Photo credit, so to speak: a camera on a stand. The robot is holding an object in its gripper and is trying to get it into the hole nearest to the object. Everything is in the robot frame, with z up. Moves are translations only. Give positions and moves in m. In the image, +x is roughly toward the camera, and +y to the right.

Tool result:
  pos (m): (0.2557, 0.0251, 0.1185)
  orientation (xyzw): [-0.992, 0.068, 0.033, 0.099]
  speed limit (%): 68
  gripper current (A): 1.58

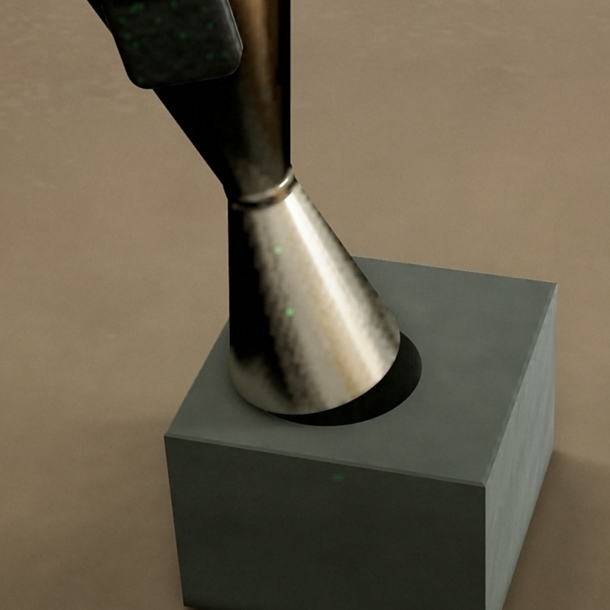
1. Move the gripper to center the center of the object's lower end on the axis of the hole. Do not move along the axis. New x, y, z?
(0.2556, 0.0285, 0.1185)
